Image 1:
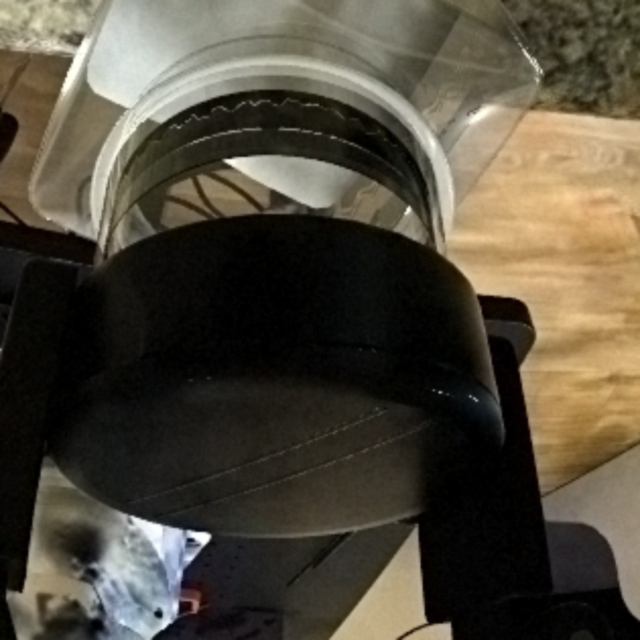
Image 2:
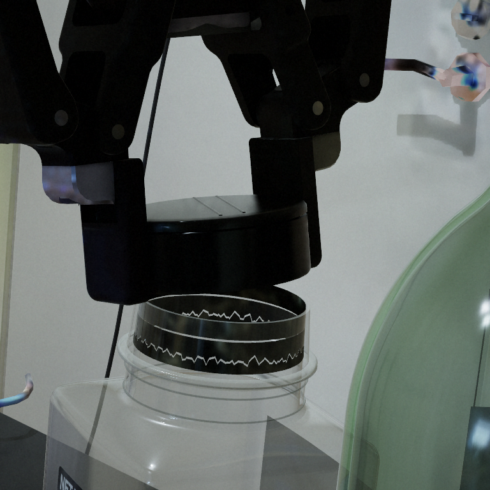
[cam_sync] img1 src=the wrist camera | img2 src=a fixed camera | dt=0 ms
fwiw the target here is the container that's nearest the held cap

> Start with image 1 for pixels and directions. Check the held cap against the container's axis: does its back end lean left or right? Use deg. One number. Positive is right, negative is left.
1

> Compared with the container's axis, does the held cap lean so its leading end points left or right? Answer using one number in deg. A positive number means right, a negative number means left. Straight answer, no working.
-1

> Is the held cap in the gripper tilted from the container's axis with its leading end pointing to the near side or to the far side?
near side

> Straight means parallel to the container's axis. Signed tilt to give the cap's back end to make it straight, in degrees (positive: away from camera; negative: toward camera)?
-11°

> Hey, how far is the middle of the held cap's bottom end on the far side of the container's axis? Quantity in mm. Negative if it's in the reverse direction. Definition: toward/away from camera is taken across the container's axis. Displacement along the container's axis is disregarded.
3.9

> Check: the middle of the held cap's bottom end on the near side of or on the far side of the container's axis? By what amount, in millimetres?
far side, 3.9 mm
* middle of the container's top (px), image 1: [270, 295]
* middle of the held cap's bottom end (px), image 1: [274, 343]
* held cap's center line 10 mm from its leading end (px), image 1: [275, 410]
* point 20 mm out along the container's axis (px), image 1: [268, 413]
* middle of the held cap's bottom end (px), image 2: [212, 276]
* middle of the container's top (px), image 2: [223, 297]
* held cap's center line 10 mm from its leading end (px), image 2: [209, 240]
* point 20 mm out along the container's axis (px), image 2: [230, 227]
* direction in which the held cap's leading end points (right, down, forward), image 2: [0.07, 0.99, 0.15]
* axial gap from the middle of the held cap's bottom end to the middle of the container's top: 5.3 mm
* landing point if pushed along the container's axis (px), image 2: [210, 294]
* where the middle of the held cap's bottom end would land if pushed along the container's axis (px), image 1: [275, 315]
